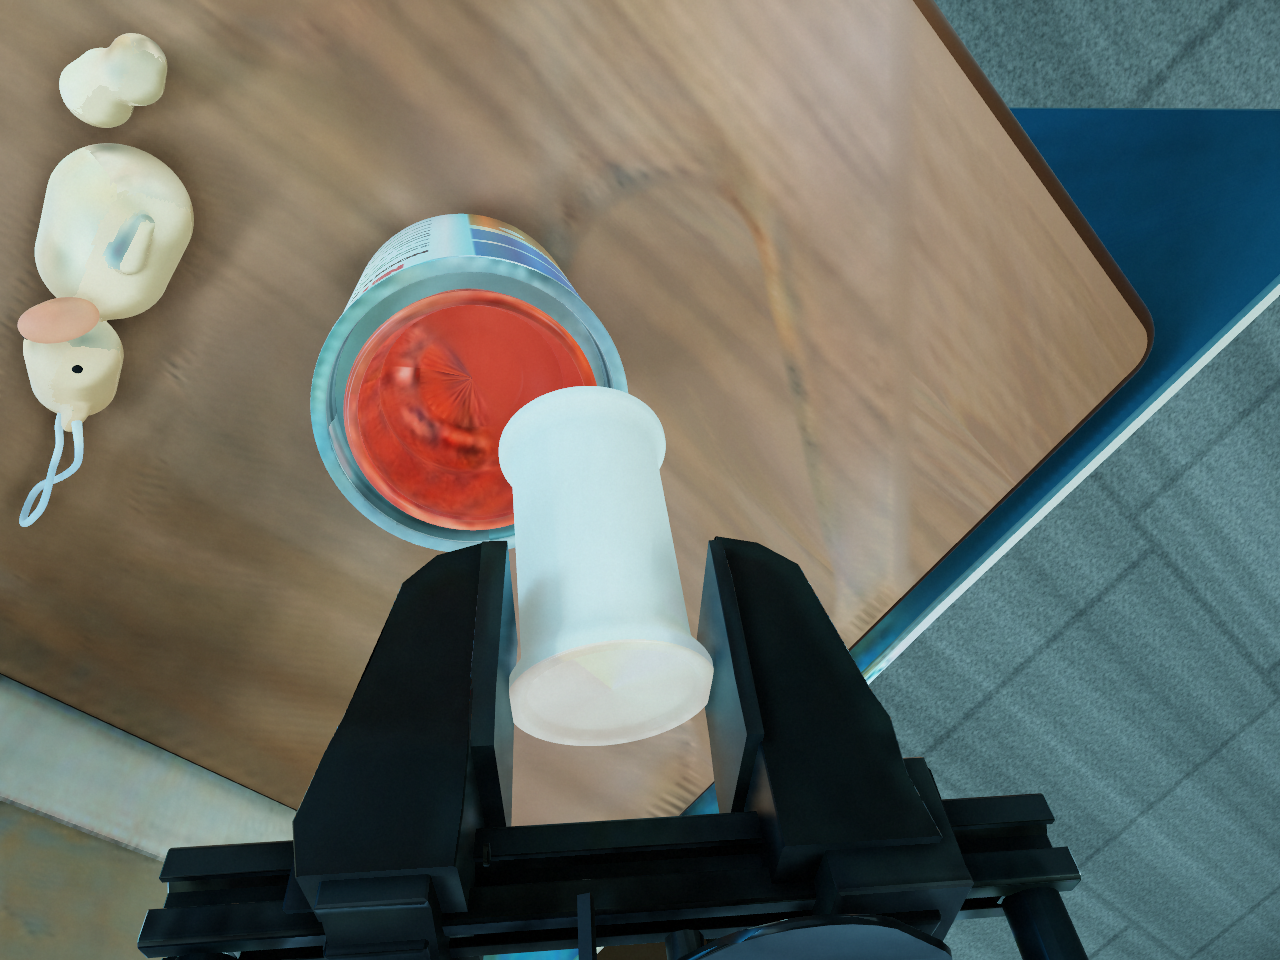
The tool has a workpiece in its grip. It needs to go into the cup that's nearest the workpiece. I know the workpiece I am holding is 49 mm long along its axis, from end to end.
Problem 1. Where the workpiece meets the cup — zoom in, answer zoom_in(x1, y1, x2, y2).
zoom_in(200, 190, 810, 800)
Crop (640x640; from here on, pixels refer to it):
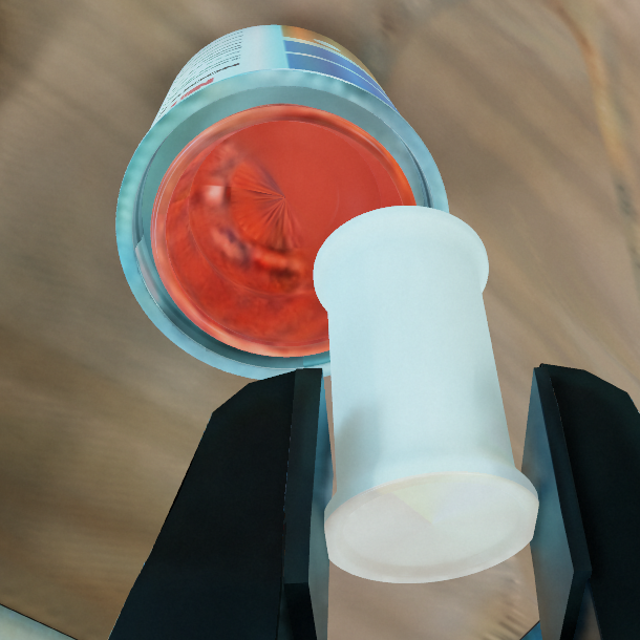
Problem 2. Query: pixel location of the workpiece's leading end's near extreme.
(384, 205)
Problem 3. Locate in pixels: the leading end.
(401, 269)
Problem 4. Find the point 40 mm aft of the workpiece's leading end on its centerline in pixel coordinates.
(426, 474)
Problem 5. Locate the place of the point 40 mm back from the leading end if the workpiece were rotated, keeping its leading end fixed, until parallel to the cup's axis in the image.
(446, 383)
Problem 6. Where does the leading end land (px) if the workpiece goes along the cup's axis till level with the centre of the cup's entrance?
(389, 239)
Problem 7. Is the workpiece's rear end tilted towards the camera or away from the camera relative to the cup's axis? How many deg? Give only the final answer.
away, 23 deg
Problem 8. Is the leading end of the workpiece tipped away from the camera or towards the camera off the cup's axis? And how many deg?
towards, 23 deg
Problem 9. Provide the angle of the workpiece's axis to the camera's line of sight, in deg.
45 deg
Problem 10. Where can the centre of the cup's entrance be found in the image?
(289, 240)
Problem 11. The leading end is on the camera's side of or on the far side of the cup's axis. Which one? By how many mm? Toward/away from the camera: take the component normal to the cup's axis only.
far side, 4.3 mm
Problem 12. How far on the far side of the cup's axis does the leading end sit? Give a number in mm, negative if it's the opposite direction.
4.3
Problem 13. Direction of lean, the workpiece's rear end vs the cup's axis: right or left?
left
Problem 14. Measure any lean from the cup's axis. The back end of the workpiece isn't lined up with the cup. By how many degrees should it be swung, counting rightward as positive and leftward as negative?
+7°
